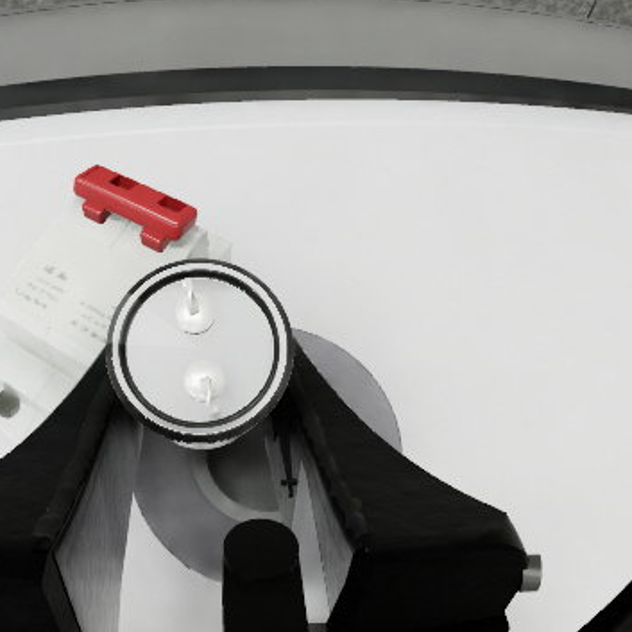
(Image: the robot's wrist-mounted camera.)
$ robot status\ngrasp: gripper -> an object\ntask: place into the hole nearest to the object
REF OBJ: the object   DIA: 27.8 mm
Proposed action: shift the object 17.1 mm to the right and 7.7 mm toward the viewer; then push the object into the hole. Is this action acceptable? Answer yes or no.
No. Tilt the object's back end 2° to the left and 12° away from the viewer, pivoting on its bottom. Then make that move, and slide it straight in.
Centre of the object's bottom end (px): [202, 385]
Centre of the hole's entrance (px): [268, 450]
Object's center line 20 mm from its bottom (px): [201, 371]
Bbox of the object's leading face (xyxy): [139, 324, 265, 448]
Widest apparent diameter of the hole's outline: 124 px
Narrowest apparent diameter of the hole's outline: 119 px
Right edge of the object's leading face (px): [265, 394]
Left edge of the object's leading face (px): [139, 376]
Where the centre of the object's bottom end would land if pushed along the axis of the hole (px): [203, 411]
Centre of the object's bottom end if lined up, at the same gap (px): [276, 429]
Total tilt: 13°
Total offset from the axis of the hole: 18.7 mm
